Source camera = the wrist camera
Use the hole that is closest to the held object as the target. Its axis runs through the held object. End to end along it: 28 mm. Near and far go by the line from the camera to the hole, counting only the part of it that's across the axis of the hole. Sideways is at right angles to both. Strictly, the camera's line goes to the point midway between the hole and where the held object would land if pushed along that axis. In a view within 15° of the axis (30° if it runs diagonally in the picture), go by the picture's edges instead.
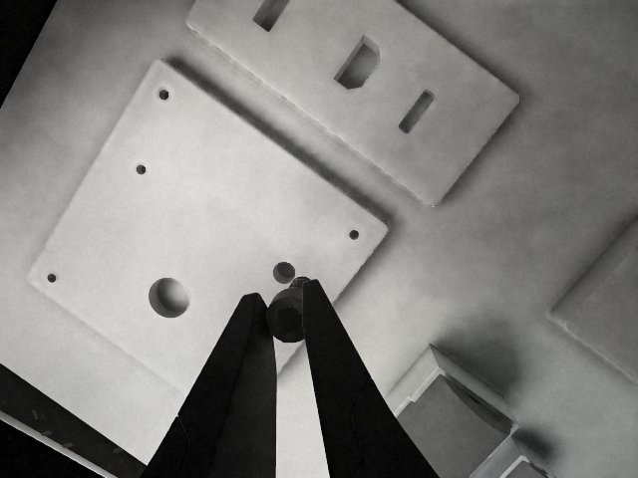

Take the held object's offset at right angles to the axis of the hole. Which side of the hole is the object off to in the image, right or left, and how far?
Right, 8.4 mm

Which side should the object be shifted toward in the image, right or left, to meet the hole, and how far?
Left, 8.4 mm

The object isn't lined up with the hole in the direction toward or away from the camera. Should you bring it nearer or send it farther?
Farther

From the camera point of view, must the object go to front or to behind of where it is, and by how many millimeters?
To behind, 8.1 mm
